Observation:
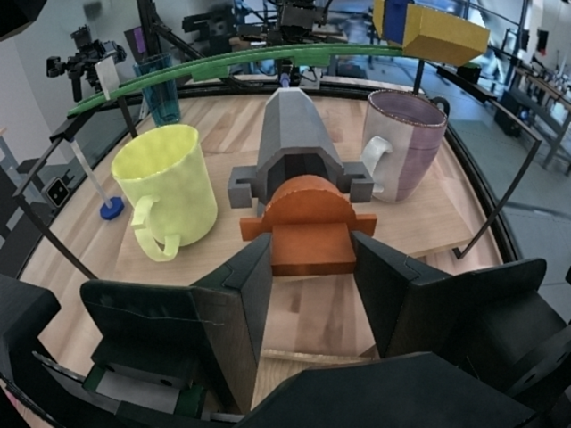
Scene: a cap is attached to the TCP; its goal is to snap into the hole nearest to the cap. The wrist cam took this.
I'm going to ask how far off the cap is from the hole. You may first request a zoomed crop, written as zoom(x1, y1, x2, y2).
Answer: zoom(200, 90, 420, 310)
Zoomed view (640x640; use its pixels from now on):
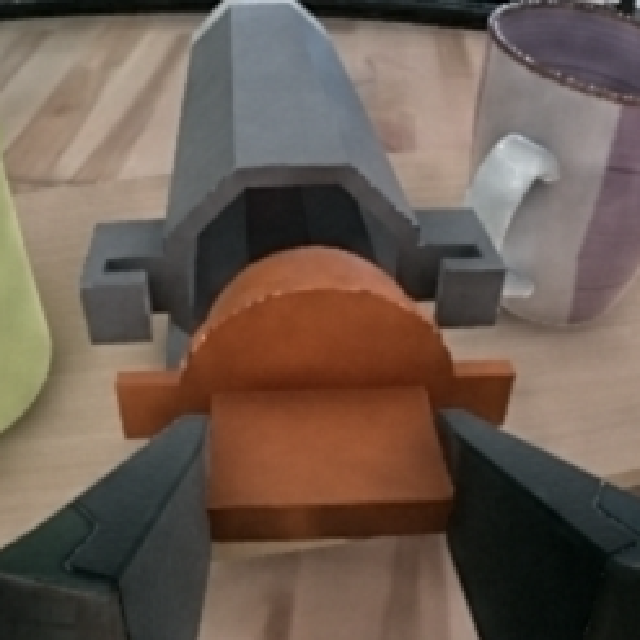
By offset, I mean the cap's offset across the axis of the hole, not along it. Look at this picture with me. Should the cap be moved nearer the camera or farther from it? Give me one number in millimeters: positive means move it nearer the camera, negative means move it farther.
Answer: +6 mm
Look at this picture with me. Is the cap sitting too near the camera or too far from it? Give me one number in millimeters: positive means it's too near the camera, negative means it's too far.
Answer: -6 mm
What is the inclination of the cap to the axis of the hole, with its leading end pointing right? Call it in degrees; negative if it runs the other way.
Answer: 1
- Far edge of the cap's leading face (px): (319, 405)
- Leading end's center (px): (309, 331)
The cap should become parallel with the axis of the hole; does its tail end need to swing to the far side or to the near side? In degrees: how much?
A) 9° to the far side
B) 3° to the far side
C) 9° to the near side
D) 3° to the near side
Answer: B
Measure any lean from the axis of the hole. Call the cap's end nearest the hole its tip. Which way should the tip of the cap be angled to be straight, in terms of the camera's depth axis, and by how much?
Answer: Toward the camera, 3°
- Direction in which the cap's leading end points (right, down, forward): [0.00, -0.60, 0.80]
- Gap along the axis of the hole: 9 mm
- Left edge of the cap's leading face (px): (212, 344)
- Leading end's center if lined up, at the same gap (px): (297, 308)
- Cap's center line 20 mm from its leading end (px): (317, 401)
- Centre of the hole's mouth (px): (293, 278)
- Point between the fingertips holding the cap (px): (323, 449)
